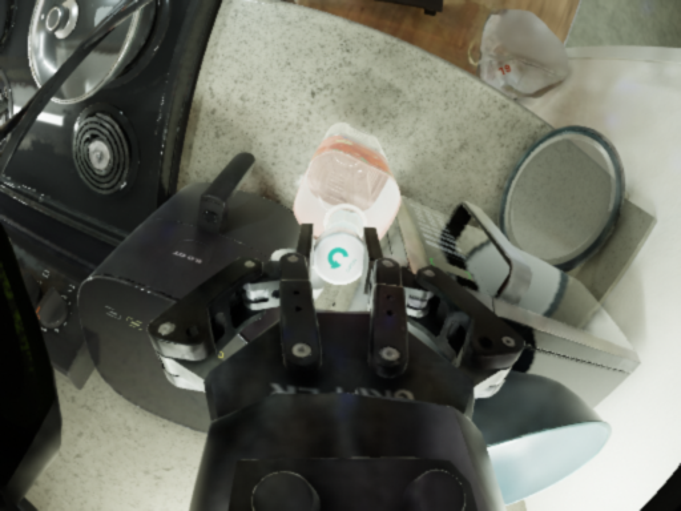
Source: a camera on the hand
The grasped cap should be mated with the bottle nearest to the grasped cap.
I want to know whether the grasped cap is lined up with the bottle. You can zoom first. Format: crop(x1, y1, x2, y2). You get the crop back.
crop(260, 190, 400, 330)
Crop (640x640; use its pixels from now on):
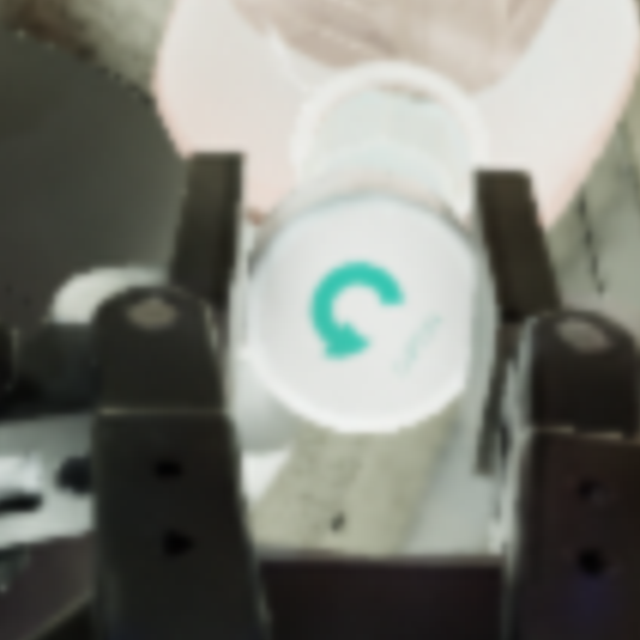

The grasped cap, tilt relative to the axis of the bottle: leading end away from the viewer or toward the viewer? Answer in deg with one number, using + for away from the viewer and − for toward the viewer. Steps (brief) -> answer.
If it were straight, the grasped cap would be seen about 30° from end-on
It's seen about 11° from end-on
Its back end leans 30 - 11 = 19° toward the viewer, so its leading end points away from the viewer
=> +19

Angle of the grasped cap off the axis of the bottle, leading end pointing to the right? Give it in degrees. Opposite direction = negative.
-3

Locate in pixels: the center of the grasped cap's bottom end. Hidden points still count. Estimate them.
(361, 279)

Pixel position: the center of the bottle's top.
(378, 212)

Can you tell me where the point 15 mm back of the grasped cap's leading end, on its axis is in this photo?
(366, 302)

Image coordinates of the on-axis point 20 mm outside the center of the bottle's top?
(373, 279)

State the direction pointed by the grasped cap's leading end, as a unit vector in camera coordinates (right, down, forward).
[-0.04, -0.20, 0.98]

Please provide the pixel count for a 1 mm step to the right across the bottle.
6.6

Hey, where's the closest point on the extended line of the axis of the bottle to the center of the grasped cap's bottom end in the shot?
(372, 299)

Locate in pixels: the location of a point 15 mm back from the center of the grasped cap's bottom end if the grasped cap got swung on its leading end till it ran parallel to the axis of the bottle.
(356, 339)

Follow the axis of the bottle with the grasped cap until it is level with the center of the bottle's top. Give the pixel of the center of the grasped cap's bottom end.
(369, 194)
